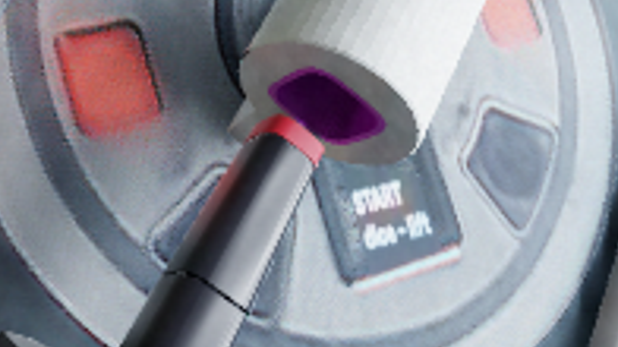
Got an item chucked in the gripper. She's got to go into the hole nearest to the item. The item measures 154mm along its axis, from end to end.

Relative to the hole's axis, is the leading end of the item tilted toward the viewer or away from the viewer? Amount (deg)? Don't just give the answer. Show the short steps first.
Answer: If it were straight, the item would be seen about 62° from end-on
It's seen about 60° from end-on
Its rear end leans 62 - 60 = 2° toward the viewer, so its leading end points away from the viewer
Final answer: away, 2°
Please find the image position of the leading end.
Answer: [290, 135]
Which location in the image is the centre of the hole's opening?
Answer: [325, 108]
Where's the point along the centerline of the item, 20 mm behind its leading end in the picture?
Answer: [245, 218]
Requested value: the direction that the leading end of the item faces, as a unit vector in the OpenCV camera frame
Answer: [0.47, -0.79, 0.40]
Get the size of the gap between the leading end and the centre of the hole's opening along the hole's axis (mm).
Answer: 9.9 mm
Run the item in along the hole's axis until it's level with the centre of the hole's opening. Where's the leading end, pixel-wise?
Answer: [310, 96]
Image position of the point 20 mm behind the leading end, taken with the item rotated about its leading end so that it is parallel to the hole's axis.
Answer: [244, 219]
